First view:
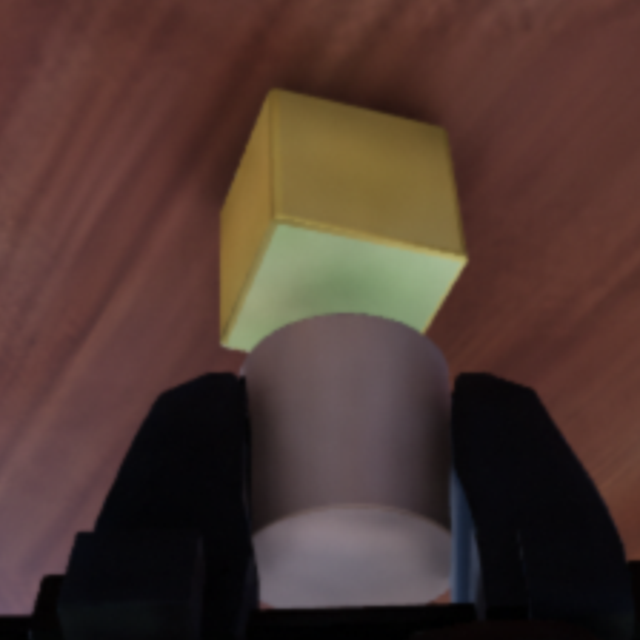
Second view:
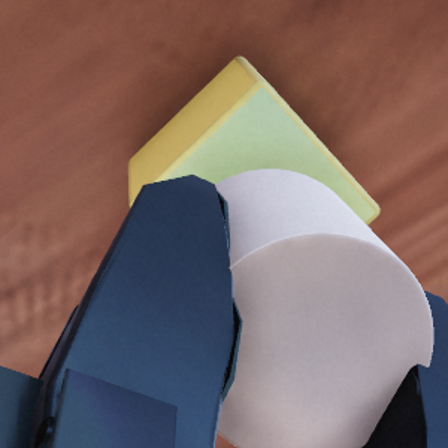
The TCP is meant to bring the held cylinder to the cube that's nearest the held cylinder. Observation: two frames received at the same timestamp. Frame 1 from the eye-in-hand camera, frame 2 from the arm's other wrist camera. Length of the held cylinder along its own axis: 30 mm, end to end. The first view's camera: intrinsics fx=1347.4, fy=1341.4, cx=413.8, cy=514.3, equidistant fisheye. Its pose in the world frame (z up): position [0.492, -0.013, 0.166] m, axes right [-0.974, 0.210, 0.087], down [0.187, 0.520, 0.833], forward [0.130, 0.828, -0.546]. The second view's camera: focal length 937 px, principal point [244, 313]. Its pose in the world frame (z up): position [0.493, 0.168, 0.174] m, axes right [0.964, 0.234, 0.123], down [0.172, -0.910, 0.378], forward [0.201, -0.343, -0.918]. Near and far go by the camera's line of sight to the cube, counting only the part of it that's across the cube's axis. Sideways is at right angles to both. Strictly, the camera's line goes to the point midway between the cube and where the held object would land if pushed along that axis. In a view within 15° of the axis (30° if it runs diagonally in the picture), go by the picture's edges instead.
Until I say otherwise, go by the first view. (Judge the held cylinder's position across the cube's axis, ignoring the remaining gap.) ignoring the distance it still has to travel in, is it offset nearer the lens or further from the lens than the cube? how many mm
nearer the lens, 4 mm

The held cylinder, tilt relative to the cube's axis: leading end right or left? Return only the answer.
Right

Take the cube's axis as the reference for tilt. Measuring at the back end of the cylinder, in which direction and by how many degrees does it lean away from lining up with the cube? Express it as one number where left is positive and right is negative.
+2.0°

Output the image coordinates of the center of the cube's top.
[340, 304]

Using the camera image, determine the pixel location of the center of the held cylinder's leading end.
[344, 379]

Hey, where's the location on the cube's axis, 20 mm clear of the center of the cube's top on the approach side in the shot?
[348, 410]

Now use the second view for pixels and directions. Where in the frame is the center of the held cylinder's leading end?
[264, 267]

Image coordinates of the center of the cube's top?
[257, 210]

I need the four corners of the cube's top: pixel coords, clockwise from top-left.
[124, 207], [262, 75], [385, 212], [252, 331]

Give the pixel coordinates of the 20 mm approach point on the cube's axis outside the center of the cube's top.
[277, 249]

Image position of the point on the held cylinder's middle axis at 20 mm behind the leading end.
[294, 320]

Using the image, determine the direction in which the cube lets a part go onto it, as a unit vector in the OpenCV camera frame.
[-0.12, -0.38, 0.92]

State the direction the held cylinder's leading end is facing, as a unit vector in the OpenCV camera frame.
[-0.16, -0.37, 0.91]

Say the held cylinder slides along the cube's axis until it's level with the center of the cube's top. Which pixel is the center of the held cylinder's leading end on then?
[249, 231]

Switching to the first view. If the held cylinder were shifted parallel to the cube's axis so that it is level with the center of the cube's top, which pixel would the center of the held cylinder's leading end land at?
[337, 288]

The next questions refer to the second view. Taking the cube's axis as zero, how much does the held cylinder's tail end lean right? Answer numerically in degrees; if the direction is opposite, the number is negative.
2.2

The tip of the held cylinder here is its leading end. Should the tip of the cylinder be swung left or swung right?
It should be swung right.
